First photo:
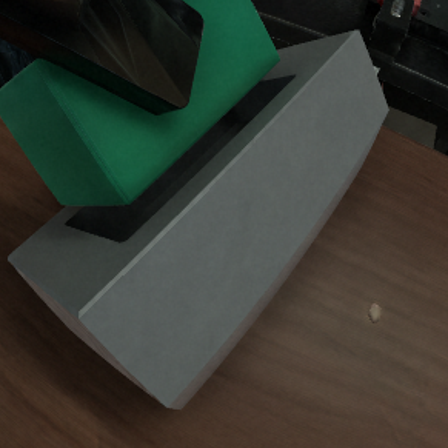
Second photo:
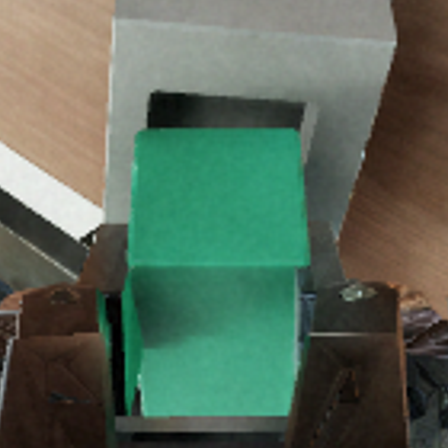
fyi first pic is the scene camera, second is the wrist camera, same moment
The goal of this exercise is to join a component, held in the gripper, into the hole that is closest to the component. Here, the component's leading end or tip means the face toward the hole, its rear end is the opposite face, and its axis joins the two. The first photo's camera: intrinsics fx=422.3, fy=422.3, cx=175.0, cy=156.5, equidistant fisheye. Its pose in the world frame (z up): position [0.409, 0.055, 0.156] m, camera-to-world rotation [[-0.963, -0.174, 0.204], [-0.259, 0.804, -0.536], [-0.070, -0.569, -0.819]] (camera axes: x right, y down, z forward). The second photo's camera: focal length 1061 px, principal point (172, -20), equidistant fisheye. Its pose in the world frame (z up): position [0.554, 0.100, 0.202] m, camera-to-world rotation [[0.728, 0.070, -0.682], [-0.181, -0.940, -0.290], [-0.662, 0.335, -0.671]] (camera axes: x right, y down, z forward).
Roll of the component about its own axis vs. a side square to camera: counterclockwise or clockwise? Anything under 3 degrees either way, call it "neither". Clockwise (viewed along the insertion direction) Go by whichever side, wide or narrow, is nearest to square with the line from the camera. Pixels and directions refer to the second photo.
neither

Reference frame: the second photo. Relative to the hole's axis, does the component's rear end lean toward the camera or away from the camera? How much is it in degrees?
1 degree away

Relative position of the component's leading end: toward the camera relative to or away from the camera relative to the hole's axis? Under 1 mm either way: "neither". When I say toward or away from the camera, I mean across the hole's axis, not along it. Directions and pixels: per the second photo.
Away

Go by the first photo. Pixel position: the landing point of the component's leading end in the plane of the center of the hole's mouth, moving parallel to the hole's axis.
(188, 142)

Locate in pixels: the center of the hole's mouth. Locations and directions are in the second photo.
(216, 208)

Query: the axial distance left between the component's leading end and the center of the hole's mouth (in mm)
4.2

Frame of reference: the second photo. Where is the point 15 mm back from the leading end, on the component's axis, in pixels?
(216, 296)

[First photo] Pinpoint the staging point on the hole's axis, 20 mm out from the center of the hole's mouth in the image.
(140, 72)

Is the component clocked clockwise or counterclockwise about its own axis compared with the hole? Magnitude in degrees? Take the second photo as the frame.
6 degrees counterclockwise

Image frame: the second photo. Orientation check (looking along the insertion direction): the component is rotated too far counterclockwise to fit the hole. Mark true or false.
True

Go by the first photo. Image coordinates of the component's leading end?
(180, 127)

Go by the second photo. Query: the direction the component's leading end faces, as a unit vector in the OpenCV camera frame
[0.03, -0.64, 0.77]

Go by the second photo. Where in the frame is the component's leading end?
(217, 231)

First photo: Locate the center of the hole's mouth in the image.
(184, 146)

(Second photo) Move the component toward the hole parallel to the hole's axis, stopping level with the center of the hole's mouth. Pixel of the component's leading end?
(217, 214)

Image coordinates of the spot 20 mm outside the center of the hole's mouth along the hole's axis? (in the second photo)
(214, 294)

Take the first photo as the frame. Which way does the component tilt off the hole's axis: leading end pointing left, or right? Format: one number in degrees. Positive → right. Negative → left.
-1
